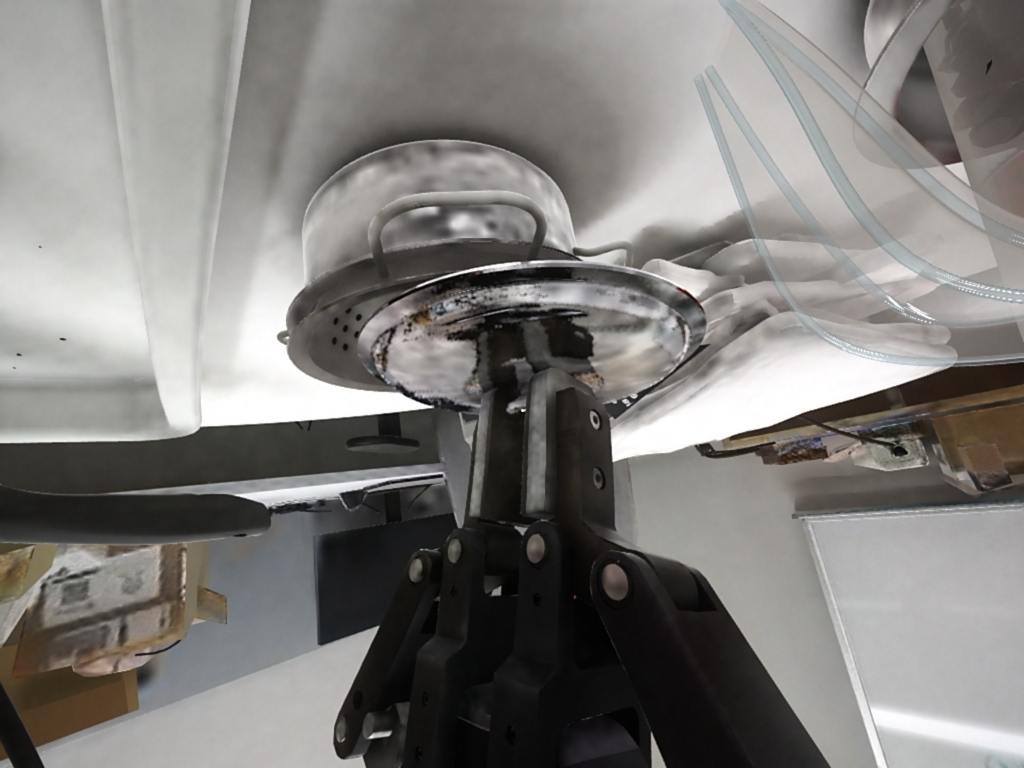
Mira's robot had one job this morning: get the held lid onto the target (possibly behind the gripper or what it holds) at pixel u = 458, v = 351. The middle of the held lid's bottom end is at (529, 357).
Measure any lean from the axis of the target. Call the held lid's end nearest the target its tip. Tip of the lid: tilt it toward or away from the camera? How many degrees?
Toward, 4.8°
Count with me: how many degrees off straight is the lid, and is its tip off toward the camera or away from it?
4.8 degrees, away from the camera.
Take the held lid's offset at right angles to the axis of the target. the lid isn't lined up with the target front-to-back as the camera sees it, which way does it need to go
back, away from the camera
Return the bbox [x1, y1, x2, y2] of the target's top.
[286, 273, 609, 392]
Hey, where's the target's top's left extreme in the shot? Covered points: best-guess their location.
(305, 375)
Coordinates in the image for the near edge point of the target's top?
(427, 276)
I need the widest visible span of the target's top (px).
325 px
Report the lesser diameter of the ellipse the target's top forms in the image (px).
114 px
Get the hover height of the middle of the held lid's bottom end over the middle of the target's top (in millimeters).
9.9 mm
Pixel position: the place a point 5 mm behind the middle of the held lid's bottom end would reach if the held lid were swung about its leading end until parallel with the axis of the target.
(532, 373)
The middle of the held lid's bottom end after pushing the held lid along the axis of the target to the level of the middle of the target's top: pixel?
(524, 327)
